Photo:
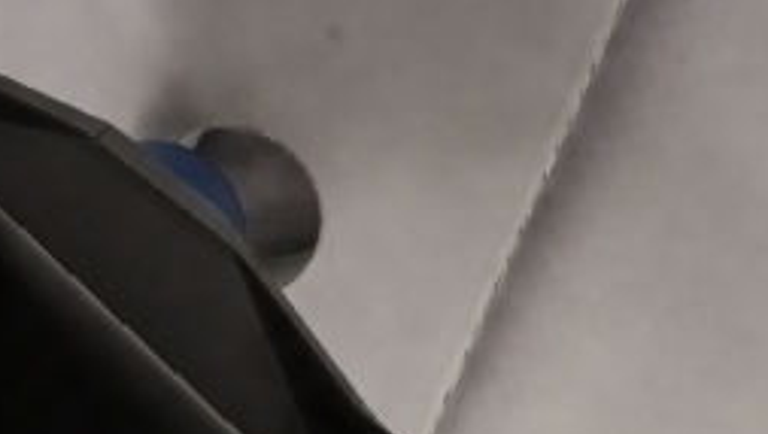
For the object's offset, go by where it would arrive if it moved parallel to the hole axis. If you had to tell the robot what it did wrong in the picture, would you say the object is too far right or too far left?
I'd say it's too far left.
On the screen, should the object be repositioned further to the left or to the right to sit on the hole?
It should be repositioned further to the right.
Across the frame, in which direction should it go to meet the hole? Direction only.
right
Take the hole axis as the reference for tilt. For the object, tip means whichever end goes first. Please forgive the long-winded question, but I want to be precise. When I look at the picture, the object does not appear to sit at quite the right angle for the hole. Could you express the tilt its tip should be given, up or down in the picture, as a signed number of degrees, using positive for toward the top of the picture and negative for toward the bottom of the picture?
+5°
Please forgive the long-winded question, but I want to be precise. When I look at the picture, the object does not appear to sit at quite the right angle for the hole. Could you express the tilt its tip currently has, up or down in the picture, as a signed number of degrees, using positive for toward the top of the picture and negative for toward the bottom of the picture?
-5°
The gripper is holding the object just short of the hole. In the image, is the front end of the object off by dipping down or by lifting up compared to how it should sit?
down
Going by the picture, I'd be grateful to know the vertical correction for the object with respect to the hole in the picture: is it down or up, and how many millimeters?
Down, 0.7 mm
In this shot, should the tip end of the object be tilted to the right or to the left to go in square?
It should be tilted to the right.
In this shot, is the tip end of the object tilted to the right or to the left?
It's tilted to the left.
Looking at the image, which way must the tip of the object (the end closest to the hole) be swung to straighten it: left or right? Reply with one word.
right
